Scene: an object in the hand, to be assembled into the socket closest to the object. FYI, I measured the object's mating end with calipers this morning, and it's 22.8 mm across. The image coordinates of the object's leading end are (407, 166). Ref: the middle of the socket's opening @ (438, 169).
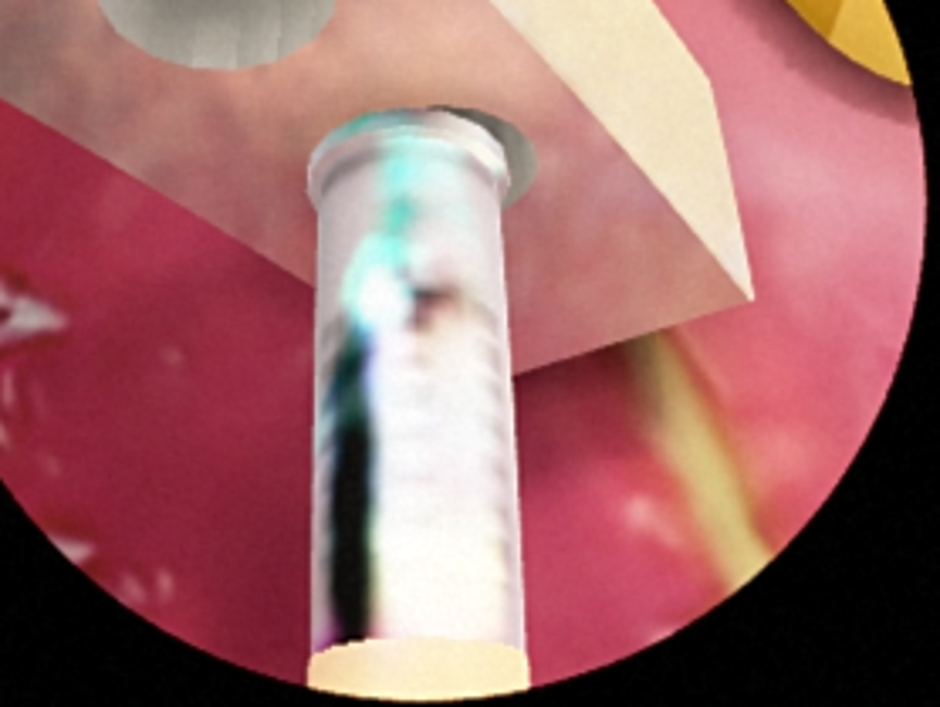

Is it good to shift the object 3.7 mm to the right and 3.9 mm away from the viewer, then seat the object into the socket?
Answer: Yes. It's already straight, so go ahead.

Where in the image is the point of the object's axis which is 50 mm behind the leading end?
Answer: (416, 580)

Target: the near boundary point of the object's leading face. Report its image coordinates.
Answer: (403, 101)

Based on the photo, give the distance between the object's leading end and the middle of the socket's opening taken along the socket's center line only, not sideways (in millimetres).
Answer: 2.3 mm

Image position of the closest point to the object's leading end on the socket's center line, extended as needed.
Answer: (439, 184)

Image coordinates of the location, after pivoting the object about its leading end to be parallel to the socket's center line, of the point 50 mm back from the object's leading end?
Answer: (418, 580)

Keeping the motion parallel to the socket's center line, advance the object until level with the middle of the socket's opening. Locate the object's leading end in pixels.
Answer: (406, 151)
